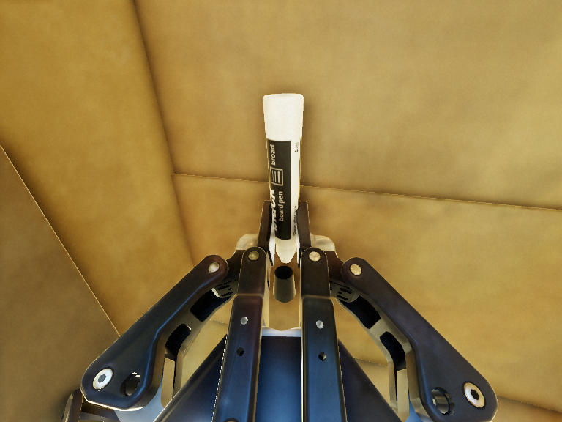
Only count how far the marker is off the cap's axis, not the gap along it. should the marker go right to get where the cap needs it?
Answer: no
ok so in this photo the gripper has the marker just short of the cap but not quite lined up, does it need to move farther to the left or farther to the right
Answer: farther to the left
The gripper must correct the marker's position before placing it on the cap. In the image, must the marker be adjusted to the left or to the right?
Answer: To the left
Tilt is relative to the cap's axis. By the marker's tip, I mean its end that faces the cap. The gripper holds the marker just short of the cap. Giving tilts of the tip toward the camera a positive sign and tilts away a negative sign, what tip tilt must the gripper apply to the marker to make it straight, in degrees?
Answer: +8°
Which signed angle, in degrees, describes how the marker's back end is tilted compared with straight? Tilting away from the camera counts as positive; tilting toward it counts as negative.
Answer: -8°
